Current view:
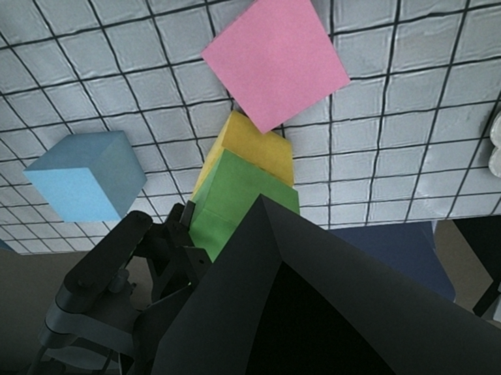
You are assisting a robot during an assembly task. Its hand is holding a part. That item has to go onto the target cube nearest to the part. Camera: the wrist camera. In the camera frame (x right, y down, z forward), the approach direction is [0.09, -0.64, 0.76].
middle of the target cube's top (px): (239, 193)
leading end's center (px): (240, 198)
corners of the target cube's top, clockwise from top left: (220, 146), (295, 184), (253, 229), (189, 200)
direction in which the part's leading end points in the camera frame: [0.09, -0.58, 0.81]
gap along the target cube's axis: 11.4 mm
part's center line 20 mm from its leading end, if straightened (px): (237, 215)
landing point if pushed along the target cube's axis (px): (241, 189)
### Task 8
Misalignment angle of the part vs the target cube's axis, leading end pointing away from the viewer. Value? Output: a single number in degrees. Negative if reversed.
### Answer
5
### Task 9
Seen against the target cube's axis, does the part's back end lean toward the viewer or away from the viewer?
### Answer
toward
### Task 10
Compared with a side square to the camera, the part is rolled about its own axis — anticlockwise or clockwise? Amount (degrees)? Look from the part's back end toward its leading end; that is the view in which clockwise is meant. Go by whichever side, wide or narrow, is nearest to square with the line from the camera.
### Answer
clockwise, 22°
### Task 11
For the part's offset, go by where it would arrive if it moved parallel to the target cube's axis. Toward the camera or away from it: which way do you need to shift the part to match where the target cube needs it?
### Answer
Away
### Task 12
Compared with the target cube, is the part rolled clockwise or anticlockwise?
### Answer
clockwise
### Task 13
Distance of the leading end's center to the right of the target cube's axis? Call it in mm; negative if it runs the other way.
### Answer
1.6
